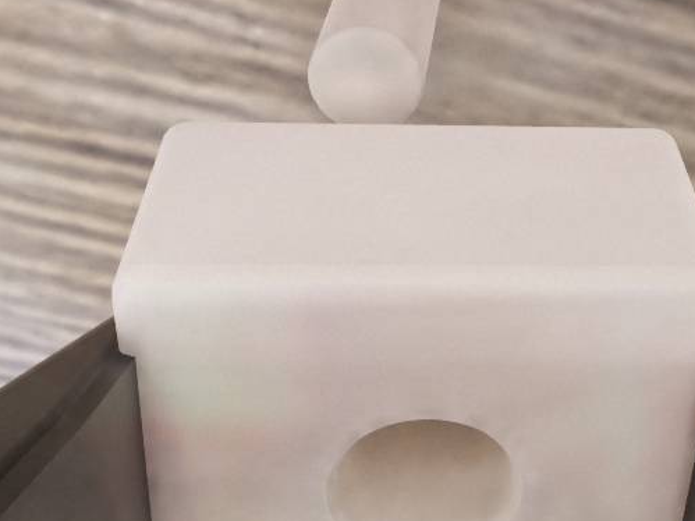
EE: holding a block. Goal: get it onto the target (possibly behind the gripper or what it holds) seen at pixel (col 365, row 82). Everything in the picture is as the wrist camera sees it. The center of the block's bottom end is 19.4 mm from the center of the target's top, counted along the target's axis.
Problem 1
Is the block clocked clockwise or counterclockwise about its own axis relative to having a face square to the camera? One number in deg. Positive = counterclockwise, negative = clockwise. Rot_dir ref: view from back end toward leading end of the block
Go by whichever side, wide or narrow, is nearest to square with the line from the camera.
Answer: -2

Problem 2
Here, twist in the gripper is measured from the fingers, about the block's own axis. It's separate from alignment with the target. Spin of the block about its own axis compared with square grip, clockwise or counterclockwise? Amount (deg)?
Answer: counterclockwise, 1°

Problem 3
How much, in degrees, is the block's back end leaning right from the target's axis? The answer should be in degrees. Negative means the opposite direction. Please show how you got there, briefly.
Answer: Leading end at (420, 320)
10 mm back along its center line: (422, 427)
If it were straight, that would be at (404, 428)
The difference has a component of 16.5 px right
At about 17.5 px/mm, that's 16.5 / 17.5 = 0.9 mm
Its back end leans asin(0.9 / 10) = 5° that way, so its leading end points left
Final answer: 5

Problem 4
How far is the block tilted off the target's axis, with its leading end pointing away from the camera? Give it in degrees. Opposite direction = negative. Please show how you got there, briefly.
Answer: If it were straight, the block would be seen about 38° from end-on
It's seen about 37° from end-on
Its back end leans 38 - 37 = 1° toward the camera, so its leading end points away from the camera
Final answer: 1

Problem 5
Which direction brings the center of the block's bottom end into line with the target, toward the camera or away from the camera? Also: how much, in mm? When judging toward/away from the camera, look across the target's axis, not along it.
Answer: toward, 5.7 mm

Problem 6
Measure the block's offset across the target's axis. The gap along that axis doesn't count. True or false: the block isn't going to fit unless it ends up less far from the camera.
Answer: True
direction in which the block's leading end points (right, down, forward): [-0.07, -0.52, 0.85]
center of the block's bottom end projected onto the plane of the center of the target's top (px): (442, 165)
